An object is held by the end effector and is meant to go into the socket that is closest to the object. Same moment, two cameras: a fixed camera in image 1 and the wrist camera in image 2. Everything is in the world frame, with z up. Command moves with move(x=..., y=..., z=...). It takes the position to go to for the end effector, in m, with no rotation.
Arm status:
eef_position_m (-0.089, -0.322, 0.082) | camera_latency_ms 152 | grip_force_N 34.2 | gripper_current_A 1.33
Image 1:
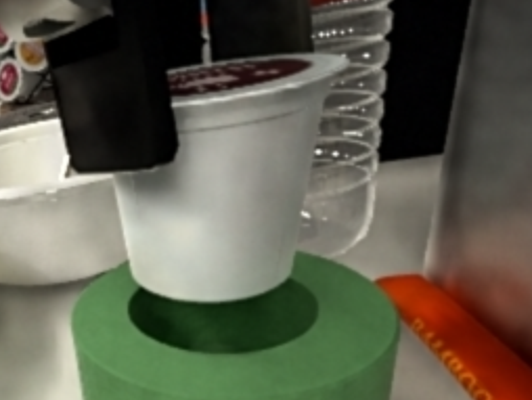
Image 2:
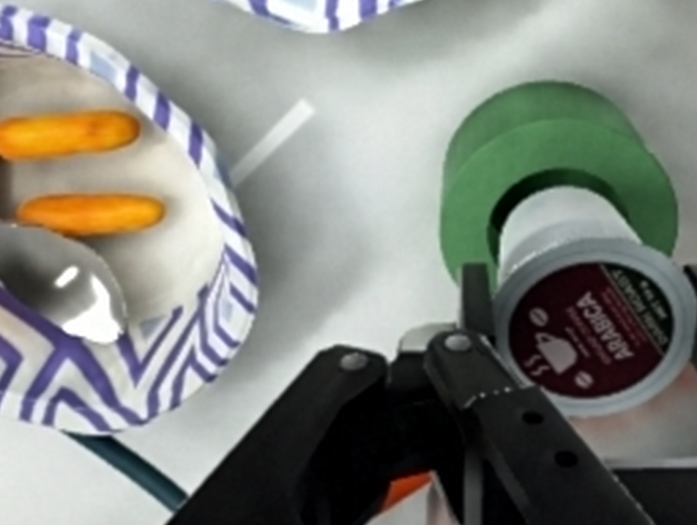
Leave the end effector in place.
move(x=-0.089, y=-0.322, z=0.082)
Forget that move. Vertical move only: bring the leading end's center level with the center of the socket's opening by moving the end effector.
move(x=-0.089, y=-0.322, z=0.073)
